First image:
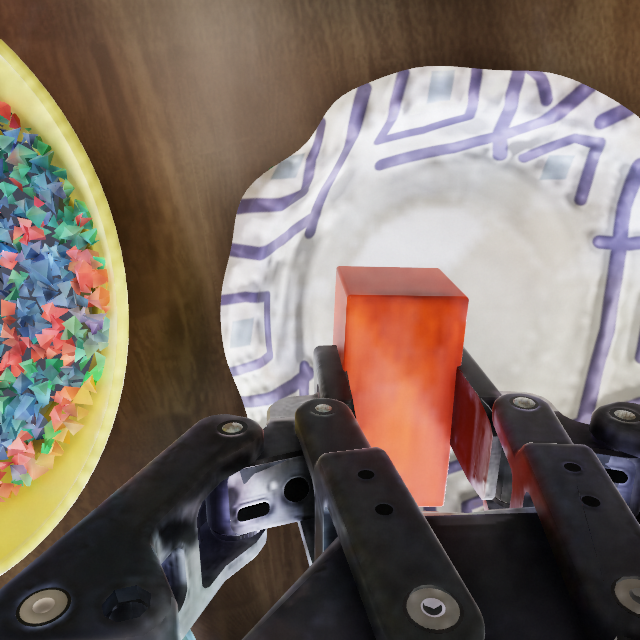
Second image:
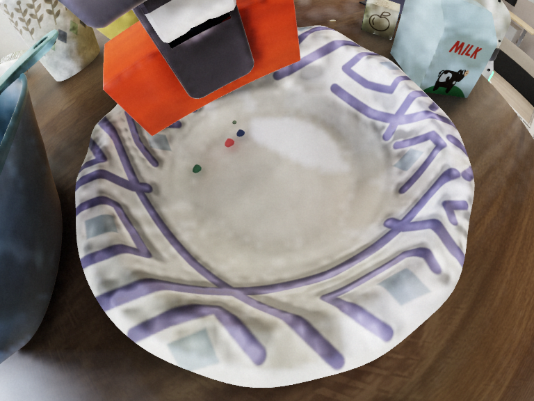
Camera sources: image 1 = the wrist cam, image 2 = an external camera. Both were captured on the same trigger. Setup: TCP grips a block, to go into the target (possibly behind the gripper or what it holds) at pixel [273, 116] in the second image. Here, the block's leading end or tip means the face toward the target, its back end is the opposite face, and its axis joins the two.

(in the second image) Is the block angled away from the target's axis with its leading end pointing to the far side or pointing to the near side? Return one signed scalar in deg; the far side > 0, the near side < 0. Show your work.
Leading end at (213, 72)
10 mm back along its center line: (203, 53)
If it were straight, that would be at (208, 50)
The difference has a component of 1.9 px to the near side
At about 1.31 px/mm, that's 1.9 / 1.31 = 1.5 mm
Its back end leans asin(1.5 / 10) = 9° that way, so its leading end points to the far side
Final answer: 9
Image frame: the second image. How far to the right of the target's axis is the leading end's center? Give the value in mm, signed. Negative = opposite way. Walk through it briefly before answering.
Leading end at (213, 72), target at (273, 116)
Gap along the axis ≈ 8.4 mm
Pushed straight in, it lands at (216, 89)
Its miss has a component of 51.5 px left
Scale that way ≈ 2.71 px/mm
Offset = 51.5 / 2.71 = 19.0 mm
Final answer: -19.0
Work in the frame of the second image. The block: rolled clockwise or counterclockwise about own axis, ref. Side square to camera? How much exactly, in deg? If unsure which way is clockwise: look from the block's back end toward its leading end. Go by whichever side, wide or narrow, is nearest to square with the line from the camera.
counterclockwise, 1°
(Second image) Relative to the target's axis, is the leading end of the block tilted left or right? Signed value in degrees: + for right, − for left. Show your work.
Leading end at (213, 72)
10 mm back along its center line: (203, 53)
If it were straight, that would be at (208, 50)
The difference has a component of 4.5 px left
At about 2.86 px/mm, that's 4.5 / 2.86 = 1.6 mm
Its back end leans asin(1.6 / 10) = 9° that way, so its leading end points right
Final answer: 9
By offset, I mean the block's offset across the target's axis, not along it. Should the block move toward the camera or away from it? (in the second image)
toward
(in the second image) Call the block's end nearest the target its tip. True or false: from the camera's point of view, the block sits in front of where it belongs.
False
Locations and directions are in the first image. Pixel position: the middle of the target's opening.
(463, 319)
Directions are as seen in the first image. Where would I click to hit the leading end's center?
(380, 364)
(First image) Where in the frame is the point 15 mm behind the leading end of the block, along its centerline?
(390, 386)
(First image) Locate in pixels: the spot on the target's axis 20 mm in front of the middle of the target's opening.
(478, 330)
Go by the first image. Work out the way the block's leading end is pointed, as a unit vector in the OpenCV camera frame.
[-0.07, -0.33, 0.94]
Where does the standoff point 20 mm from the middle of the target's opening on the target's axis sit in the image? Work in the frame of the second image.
(271, 68)
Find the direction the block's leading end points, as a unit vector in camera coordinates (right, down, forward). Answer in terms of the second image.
[0.17, 0.29, 0.94]
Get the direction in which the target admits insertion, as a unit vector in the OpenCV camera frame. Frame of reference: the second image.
[0.04, 0.45, 0.89]
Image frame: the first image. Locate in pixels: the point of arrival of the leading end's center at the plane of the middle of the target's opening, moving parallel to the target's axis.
(378, 358)
